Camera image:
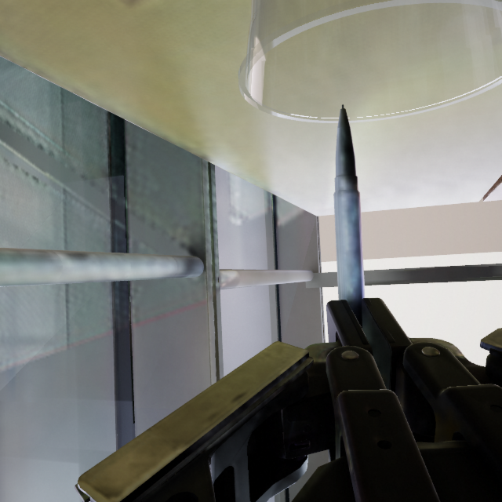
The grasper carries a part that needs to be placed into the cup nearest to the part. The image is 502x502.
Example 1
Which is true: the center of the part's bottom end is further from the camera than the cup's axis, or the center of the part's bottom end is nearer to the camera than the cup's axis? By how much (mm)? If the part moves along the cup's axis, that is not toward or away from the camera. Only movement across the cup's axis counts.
further, 8.8 mm
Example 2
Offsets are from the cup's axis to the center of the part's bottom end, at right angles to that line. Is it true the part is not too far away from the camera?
No
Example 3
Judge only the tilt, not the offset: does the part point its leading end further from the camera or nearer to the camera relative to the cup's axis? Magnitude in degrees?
nearer, 3°
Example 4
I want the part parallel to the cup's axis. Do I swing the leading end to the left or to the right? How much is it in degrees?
left, 1°
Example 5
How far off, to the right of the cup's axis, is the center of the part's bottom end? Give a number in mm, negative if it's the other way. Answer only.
-12.5
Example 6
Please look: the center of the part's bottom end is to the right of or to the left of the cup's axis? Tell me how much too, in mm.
left, 12.5 mm
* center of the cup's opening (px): (379, 77)
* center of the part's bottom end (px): (342, 104)
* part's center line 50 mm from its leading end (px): (349, 250)
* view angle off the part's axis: 74°
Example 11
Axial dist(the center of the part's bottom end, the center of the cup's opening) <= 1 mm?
no
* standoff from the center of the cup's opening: 4.2 mm
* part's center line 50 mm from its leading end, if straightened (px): (351, 249)
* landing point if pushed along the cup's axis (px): (341, 93)
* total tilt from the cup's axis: 3°
